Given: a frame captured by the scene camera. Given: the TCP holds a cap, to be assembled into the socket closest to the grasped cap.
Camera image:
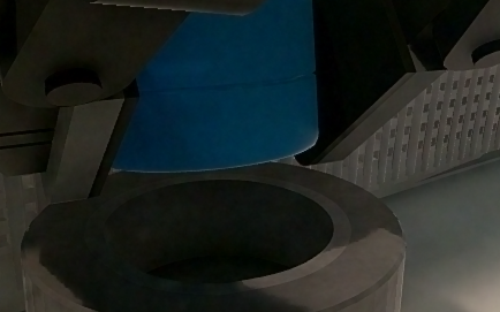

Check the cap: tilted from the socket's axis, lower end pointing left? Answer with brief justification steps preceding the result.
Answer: Lower end at (212, 152)
20 mm back along its center line: (199, 18)
If it were straight, that would be at (212, 21)
The difference has a component of 12.9 px left
At about 7.03 px/mm, that's 12.9 / 7.03 = 1.8 mm
Its top leans asin(1.8 / 20) = 5° that way, so its lower end points right
Final answer: No
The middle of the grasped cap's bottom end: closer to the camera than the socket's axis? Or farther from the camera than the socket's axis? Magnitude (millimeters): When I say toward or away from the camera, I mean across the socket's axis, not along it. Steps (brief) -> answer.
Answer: Lower end at (212, 152), socket at (221, 224)
Gap along the axis ≈ 10.5 mm
Pushed straight in, it lands at (212, 215)
Its miss has a component of 9.1 px farther from the camera
Scale that way ≈ 2.82 px/mm
Offset = 9.1 / 2.82 = 3.2 mm
Final answer: 3.2 mm farther
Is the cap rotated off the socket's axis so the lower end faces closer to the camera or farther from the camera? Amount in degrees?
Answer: 11° closer
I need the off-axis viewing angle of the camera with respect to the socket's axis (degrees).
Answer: 64
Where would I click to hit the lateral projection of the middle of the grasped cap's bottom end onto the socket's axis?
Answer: (221, 160)
